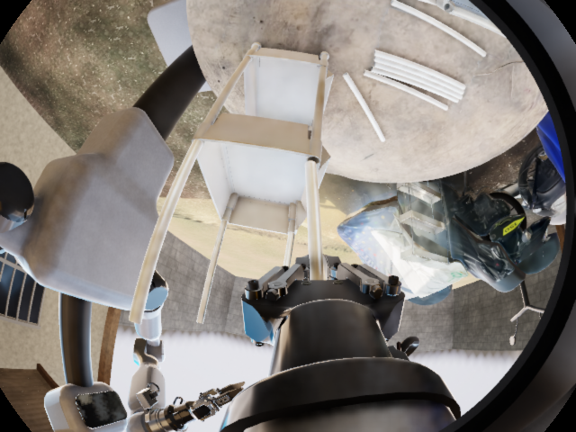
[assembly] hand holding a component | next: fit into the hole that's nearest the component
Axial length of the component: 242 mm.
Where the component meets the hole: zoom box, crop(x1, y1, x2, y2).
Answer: crop(250, 140, 350, 240)
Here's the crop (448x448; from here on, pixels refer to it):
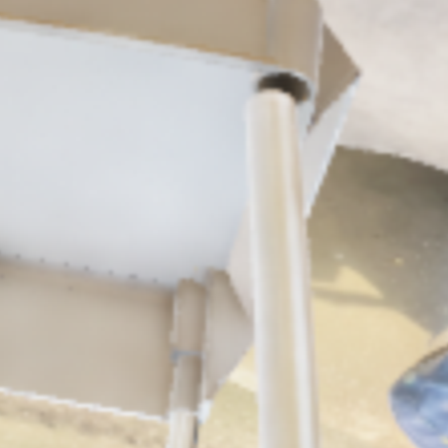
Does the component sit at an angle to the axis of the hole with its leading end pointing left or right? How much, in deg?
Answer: left, 9 degrees
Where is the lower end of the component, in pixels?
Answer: (270, 106)
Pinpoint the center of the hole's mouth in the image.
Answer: (283, 90)
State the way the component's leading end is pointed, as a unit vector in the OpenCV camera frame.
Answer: [0.00, -0.89, 0.46]
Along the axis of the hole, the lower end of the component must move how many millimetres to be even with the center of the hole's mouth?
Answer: 3.6 mm
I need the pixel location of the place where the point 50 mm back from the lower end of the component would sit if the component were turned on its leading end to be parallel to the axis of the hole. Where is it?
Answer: (250, 258)
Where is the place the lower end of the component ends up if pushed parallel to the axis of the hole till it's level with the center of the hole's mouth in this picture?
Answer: (271, 96)
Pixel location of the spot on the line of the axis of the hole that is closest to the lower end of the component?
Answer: (282, 100)
